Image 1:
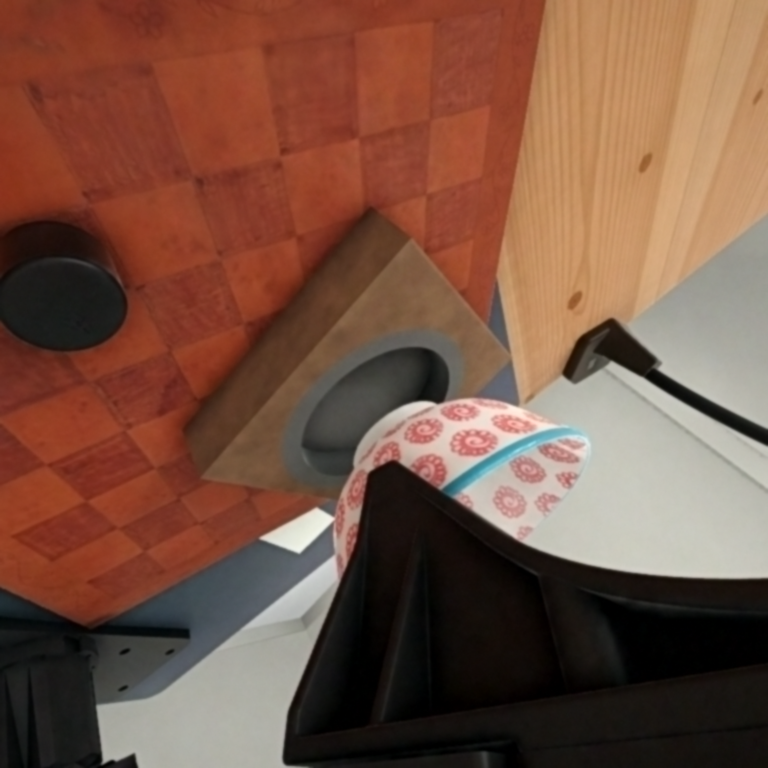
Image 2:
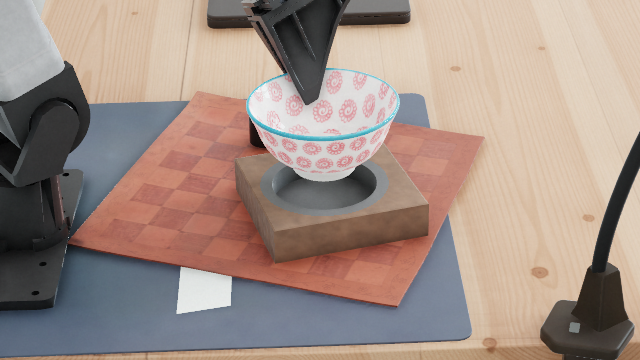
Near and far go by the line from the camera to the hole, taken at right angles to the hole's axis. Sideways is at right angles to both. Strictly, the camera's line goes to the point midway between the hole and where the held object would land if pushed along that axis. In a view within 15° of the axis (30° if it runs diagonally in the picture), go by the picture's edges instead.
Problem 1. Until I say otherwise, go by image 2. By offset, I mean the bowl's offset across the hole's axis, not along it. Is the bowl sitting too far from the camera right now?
No
